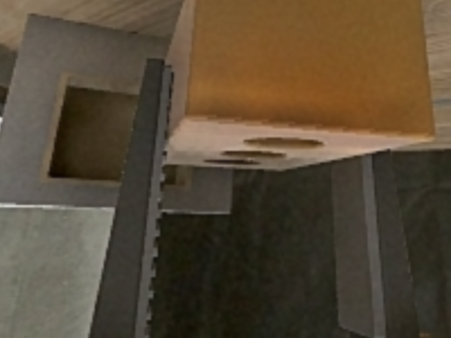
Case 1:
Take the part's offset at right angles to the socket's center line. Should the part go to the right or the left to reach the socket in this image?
The left
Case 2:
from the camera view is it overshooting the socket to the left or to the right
to the right
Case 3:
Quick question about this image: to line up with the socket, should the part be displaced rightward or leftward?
It should be displaced leftward.
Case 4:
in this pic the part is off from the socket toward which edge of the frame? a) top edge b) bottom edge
a
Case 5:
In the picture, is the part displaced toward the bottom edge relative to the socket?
No
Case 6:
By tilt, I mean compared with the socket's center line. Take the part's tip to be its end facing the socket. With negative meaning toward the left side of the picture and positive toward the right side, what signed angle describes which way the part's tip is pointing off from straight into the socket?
+8°
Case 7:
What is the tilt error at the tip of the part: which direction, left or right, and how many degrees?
Right, 8°
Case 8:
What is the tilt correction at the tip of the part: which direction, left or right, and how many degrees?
Left, 8°
